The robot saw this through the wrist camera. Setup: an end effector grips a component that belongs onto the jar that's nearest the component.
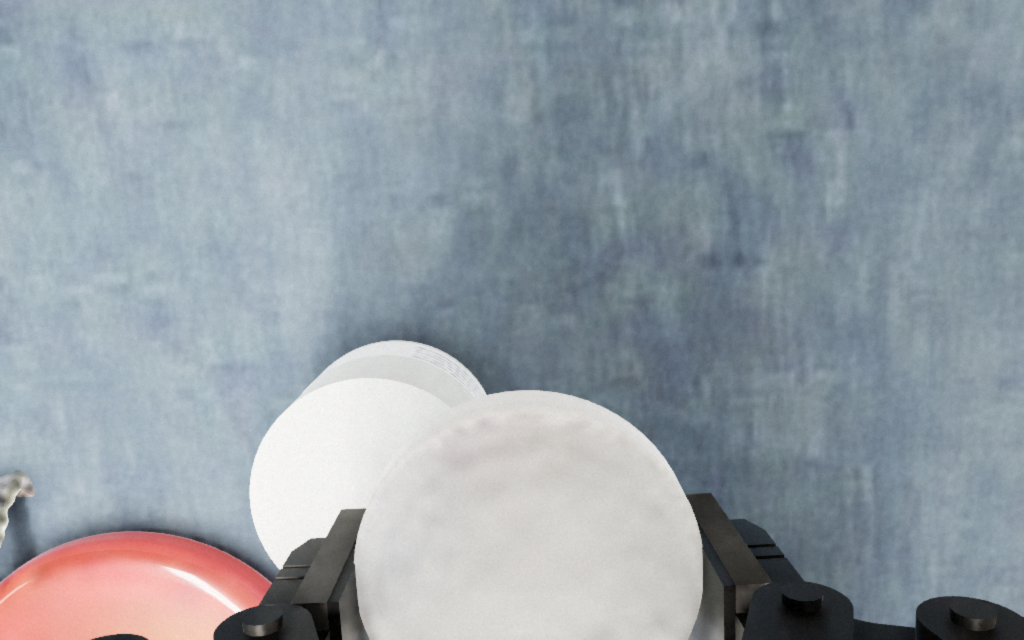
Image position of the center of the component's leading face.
(527, 548)

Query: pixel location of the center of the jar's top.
(371, 497)

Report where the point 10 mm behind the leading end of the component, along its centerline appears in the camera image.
(528, 577)

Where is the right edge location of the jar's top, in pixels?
(492, 521)

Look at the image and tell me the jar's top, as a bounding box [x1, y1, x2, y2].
[248, 377, 494, 612]

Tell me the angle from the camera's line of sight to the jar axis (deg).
22

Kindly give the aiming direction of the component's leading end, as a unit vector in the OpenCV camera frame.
[0.00, -0.18, 0.98]

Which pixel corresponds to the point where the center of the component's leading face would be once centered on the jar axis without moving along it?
(338, 571)

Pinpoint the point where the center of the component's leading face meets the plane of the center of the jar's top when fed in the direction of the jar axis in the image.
(524, 478)

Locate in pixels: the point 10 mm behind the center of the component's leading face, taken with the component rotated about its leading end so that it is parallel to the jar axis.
(529, 576)

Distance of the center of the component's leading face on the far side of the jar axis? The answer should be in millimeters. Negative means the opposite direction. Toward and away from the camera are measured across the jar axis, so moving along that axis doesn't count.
-10
